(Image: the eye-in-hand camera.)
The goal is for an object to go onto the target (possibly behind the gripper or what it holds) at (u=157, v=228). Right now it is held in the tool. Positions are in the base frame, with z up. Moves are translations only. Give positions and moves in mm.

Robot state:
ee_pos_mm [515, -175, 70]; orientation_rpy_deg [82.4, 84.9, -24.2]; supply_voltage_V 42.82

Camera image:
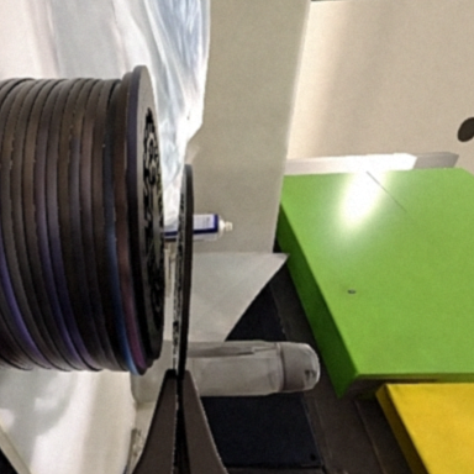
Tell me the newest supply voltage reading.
42.82 V

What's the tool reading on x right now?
515
